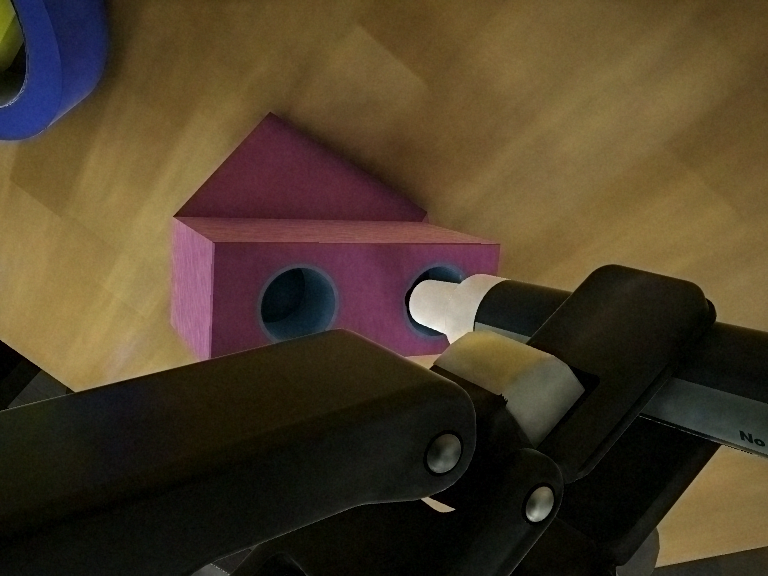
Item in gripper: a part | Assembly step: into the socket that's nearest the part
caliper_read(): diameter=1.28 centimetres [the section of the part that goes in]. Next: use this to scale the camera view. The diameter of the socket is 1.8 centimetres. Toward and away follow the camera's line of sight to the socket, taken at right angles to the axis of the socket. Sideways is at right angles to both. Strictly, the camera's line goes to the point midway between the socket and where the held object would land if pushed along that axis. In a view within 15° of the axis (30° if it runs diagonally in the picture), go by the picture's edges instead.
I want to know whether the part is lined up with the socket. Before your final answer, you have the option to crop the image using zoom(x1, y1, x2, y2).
zoom(240, 120, 580, 460)
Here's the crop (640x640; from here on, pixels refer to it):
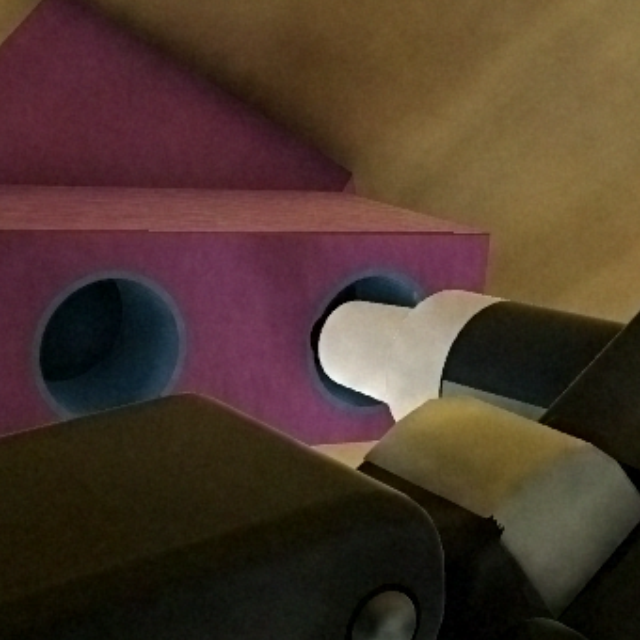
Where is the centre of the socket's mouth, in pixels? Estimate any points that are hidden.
[372, 341]
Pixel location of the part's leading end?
[320, 334]
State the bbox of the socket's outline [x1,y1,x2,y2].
[313, 275, 429, 406]
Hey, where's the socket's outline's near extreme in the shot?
[320, 317]
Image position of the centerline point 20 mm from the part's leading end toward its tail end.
[429, 363]
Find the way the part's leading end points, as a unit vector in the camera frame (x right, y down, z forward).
[-0.60, -0.16, 0.79]
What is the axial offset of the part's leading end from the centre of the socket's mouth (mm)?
7
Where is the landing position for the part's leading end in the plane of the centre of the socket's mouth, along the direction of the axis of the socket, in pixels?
[296, 323]
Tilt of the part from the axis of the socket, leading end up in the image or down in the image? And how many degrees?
6° down
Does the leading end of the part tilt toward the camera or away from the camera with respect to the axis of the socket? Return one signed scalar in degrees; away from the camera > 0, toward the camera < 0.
-8
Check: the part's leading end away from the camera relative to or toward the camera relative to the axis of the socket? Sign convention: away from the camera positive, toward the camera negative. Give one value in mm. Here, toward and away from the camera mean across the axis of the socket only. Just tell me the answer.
-12
